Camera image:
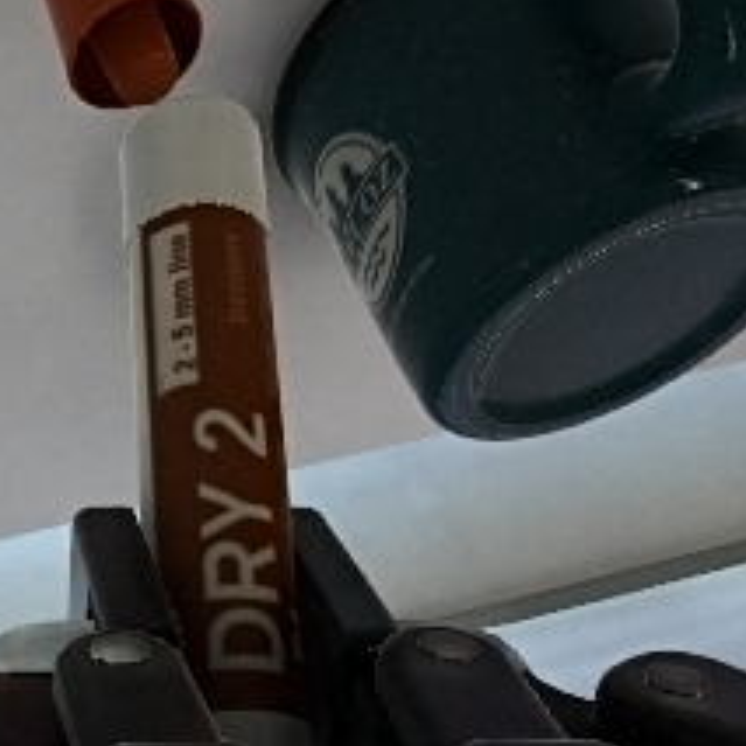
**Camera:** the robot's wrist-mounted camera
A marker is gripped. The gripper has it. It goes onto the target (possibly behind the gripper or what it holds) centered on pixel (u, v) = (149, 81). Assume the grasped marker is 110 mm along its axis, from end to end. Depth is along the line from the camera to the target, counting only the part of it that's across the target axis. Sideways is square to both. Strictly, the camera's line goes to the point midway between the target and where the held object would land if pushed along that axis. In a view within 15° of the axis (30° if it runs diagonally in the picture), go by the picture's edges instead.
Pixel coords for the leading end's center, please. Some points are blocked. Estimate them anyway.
(189, 141)
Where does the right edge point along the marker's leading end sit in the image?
(257, 119)
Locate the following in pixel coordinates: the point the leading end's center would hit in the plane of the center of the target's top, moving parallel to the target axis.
(161, 85)
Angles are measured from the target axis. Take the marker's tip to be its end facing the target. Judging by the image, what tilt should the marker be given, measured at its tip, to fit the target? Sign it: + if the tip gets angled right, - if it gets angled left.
-17°
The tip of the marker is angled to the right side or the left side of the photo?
It is angled to the right side.
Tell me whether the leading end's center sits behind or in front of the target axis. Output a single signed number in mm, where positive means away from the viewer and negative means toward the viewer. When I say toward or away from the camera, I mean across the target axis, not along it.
1.8
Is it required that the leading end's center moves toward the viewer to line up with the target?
yes
